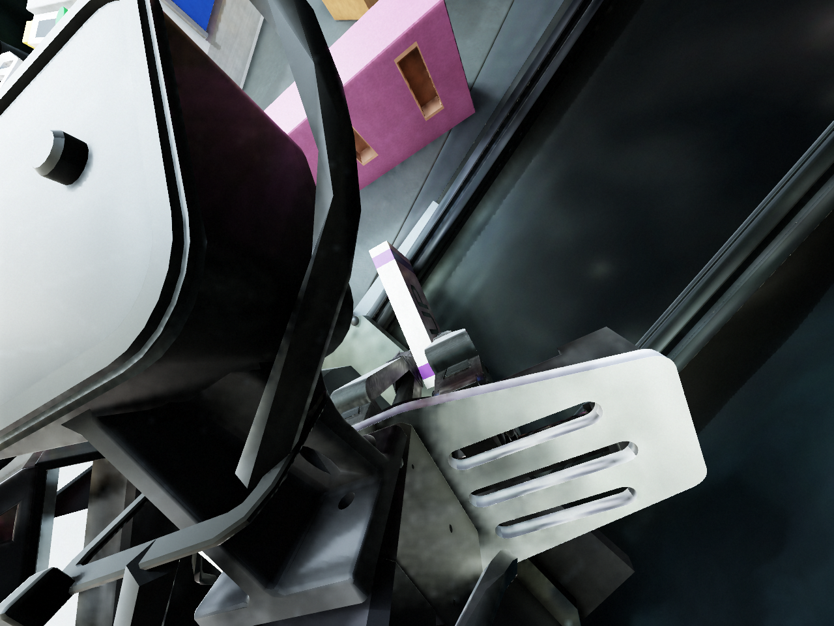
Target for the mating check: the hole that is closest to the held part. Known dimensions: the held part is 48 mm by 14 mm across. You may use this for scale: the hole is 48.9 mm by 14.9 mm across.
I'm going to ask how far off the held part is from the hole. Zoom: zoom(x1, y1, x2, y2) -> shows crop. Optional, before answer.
zoom(200, 80, 590, 470)
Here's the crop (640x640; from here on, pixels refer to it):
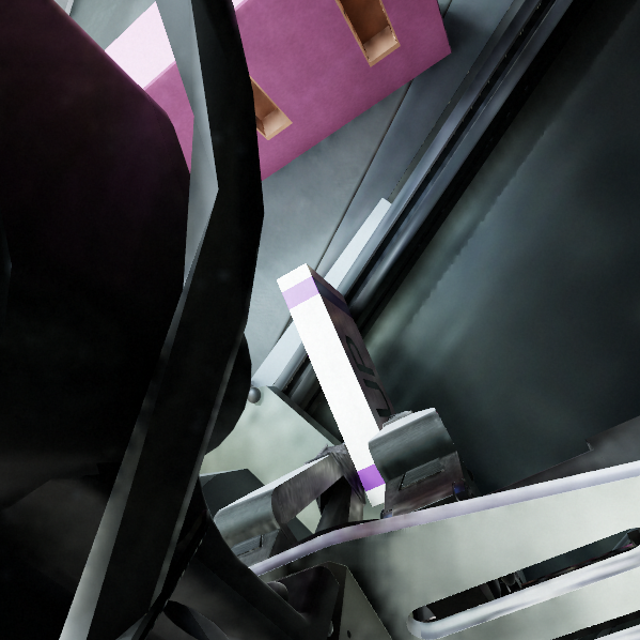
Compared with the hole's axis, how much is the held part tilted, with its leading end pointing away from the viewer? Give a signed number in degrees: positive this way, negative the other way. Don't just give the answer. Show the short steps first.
If it were straight, the held part would be seen about 65° from end-on
It's seen about 66° from end-on
Its rear end leans 66 - 65 = 1° away from the viewer, so its leading end points toward the viewer
Answer: -1
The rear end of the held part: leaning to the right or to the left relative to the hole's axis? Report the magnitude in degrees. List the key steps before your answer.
Leading end at (313, 287)
50 mm back along its center line: (356, 388)
If it were straight, that would be at (348, 391)
The difference has a component of 9.2 px to the right
At about 2.34 px/mm, that's 9.2 / 2.34 = 3.9 mm
Its rear end leans asin(3.9 / 50) = 4° that way, so its leading end points to the left
Answer: 4 degrees right
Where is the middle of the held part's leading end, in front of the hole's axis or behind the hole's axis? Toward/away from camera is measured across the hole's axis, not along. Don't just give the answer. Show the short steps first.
Leading end at (313, 287), hole at (248, 99)
Gap along the axis ≈ 98.2 mm
Pushed straight in, it lands at (253, 111)
Its miss has a component of 13.1 px away from the viewer
Scale that way ≈ 1.75 px/mm
Offset = 13.1 / 1.75 = 7.5 mm
Answer: behind
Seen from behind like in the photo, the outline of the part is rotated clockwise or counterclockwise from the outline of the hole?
clockwise
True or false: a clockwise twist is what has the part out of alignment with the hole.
True
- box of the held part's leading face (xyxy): [276, 262, 342, 307]
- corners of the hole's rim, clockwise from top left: (200, 73), (226, 52), (288, 120), (266, 137)
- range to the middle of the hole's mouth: 25.7 cm
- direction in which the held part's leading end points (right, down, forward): [-0.39, -0.90, 0.18]
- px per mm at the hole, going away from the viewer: 1.8
